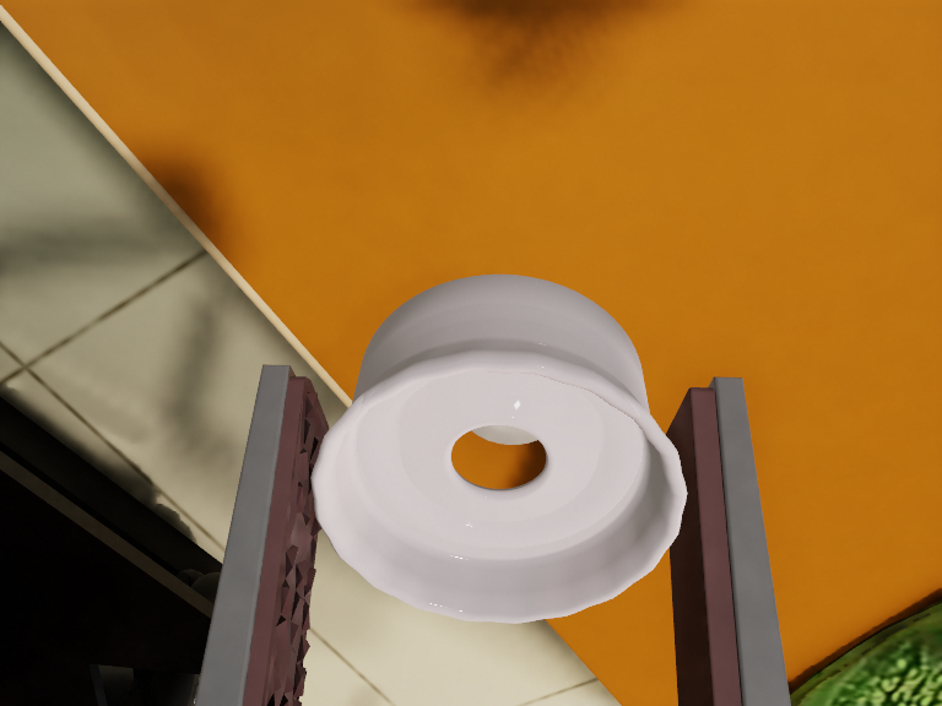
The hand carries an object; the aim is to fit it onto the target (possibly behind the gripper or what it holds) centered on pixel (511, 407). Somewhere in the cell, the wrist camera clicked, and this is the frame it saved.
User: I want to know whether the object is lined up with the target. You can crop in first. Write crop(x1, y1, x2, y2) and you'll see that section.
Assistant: crop(220, 190, 650, 620)
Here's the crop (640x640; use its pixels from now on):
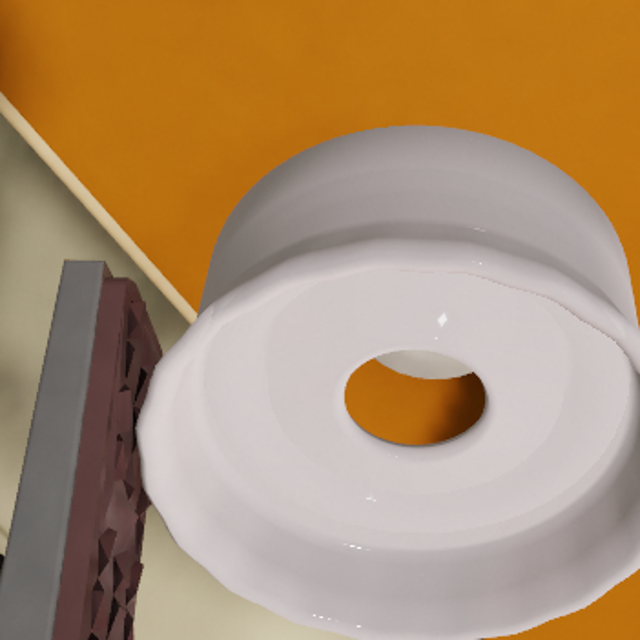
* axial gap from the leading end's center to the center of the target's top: 1 mm
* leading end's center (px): (417, 303)
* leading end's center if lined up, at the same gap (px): (434, 331)
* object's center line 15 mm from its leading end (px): (414, 408)
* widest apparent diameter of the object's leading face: 422 px
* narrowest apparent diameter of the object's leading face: 326 px
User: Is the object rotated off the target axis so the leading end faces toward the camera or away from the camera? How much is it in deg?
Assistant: 2.9 deg toward
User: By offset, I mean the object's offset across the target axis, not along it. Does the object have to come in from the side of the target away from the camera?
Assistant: No
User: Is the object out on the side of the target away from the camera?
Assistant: No
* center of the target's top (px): (434, 323)
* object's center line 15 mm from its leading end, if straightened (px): (413, 401)
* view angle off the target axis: 37.1 deg
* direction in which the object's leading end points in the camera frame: [0.05, -0.59, 0.80]
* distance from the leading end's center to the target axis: 4 mm
